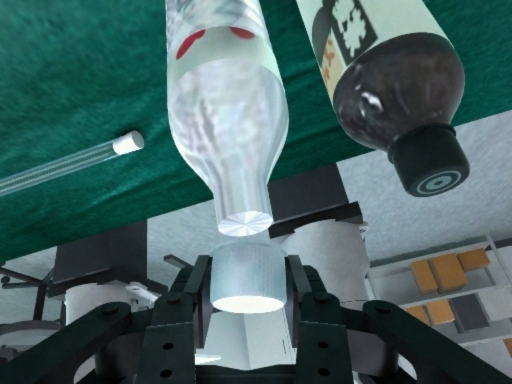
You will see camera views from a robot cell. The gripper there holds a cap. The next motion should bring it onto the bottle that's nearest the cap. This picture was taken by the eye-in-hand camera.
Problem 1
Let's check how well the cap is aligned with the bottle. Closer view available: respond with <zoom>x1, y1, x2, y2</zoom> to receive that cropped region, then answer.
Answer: <zoom>180, 200, 320, 340</zoom>
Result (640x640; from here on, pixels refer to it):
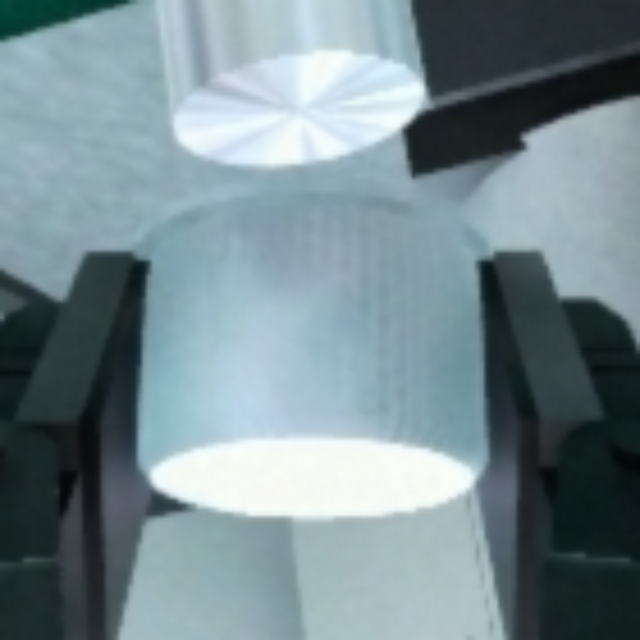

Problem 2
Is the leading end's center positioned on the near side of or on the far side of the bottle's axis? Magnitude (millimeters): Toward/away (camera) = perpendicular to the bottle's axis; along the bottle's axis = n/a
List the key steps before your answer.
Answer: Leading end at (314, 249), bottle at (299, 114)
Gap along the axis ≈ 14.9 mm
Pushed straight on, it lands at (293, 111)
Its miss has a component of 4.1 px to the near side
Scale that way ≈ 4.07 px/mm
Offset = 4.1 / 4.07 = 1.0 mm
Answer: Near side, 1.0 mm

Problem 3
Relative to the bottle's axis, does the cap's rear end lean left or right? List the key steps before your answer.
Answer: Leading end at (314, 249)
20 mm back along its center line: (312, 458)
If it were straight, that would be at (345, 457)
The difference has a component of 32.8 px left
At about 11.06 px/mm, that's 32.8 / 11.06 = 3.0 mm
Its rear end leans asin(3.0 / 20) = 9° that way, so its leading end points right
Answer: Left

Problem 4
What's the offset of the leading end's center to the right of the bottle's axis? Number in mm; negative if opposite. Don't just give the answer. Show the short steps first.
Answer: Leading end at (314, 249), bottle at (299, 114)
Gap along the axis ≈ 14.9 mm
Pushed straight on, it lands at (293, 111)
Its miss has a component of 5.5 px left
Scale that way ≈ 9.79 px/mm
Offset = 5.5 / 9.79 = 0.6 mm
Answer: -0.6

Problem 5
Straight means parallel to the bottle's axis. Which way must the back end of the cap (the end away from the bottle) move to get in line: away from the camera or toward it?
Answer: Away from the camera

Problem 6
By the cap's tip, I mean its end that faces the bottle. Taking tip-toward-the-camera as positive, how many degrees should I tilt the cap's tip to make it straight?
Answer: 2 degrees

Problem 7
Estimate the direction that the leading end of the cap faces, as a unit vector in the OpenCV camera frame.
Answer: [0.00, -0.85, 0.53]
